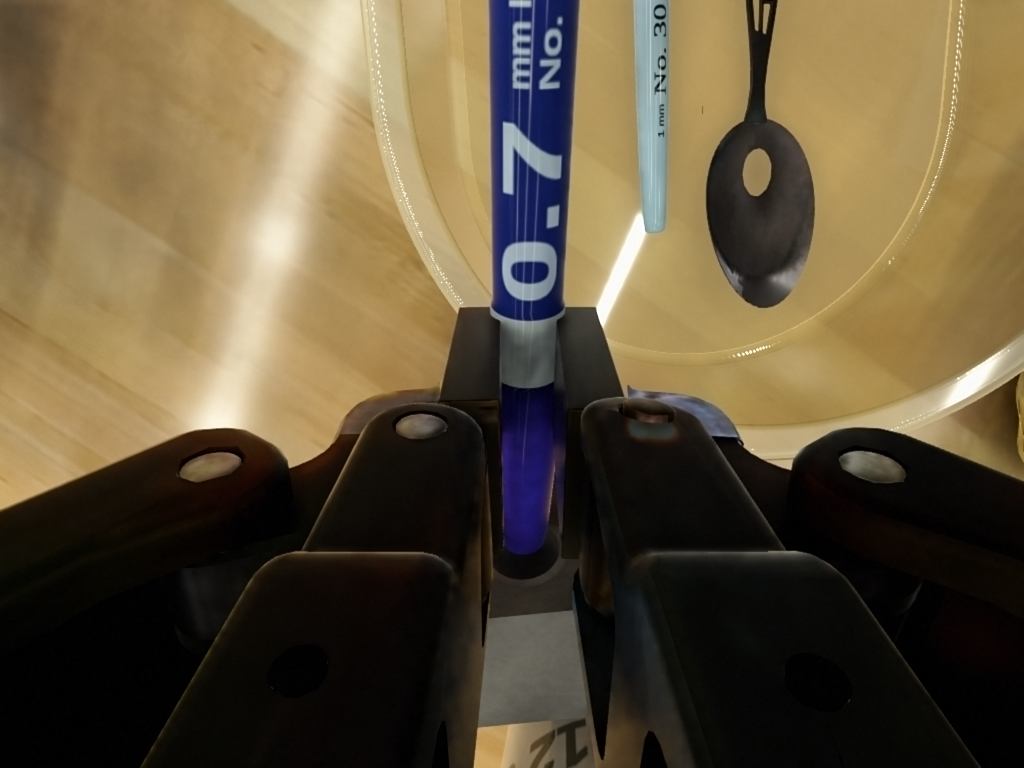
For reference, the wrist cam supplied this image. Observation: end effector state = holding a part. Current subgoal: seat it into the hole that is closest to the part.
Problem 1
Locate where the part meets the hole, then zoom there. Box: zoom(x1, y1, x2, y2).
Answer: zoom(410, 360, 650, 600)
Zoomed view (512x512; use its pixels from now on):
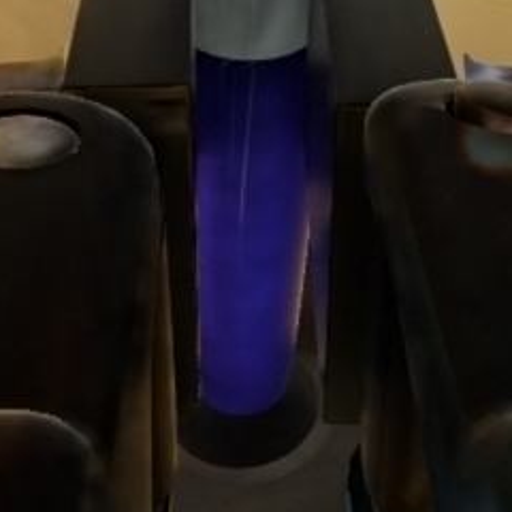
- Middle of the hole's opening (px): (241, 402)
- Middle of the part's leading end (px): (240, 376)
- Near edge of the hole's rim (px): (246, 468)
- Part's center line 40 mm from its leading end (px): (247, 55)
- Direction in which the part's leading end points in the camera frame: [0.00, 0.81, 0.58]
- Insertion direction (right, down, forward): [0.07, 0.81, 0.58]
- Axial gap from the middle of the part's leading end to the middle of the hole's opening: 3.2 mm
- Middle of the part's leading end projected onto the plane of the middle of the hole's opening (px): (242, 397)
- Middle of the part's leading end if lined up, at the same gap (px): (239, 381)
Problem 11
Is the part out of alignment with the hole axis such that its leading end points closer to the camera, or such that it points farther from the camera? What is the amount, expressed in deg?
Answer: 0°
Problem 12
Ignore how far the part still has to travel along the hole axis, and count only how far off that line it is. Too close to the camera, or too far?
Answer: Too far.
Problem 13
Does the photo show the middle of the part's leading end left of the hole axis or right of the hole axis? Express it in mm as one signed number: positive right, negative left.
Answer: +0.2
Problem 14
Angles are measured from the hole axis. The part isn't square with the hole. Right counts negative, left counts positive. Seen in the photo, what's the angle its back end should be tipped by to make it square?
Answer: 4°
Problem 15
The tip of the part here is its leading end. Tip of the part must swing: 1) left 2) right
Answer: 2
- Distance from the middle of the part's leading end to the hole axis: 0.7 mm
